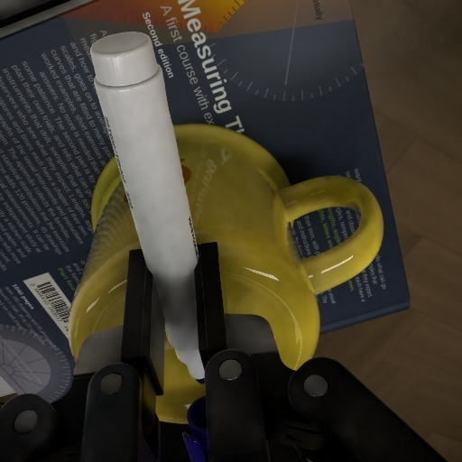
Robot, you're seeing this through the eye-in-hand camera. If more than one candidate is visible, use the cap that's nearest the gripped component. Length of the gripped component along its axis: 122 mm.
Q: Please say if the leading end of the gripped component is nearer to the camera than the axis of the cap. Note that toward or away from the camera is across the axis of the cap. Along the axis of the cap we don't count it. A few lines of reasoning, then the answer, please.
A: Leading end at [202, 382], cap at [208, 412]
Gap along the axis ≈ 7.6 mm
Pushed straight in, it lands at [206, 396]
Its miss has a component of 15.7 px further from the camera
Scale that way ≈ 2.25 px/mm
Offset = 15.7 / 2.25 = 7.0 mm
=> no
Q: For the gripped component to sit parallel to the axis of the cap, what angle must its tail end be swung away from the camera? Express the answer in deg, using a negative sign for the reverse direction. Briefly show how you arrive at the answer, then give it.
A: Leading end at [202, 382]
50 mm back along its center line: [179, 285]
If it were straight, that would be at [175, 271]
The difference has a component of 13.1 px nearer to the camera
At about 2.0 px/mm, that's 13.1 / 2.0 = 6.6 mm
Its tail end leans asin(6.6 / 50) = 8° that way, so its leading end points further from the camera
=> 8
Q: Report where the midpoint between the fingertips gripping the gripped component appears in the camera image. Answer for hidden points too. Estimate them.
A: [178, 265]
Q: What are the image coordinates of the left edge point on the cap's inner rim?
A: [190, 417]
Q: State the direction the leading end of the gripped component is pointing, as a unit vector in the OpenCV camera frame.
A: [0.10, 0.76, 0.64]
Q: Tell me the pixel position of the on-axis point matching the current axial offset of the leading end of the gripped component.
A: [205, 398]
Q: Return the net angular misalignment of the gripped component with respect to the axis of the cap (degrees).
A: 7
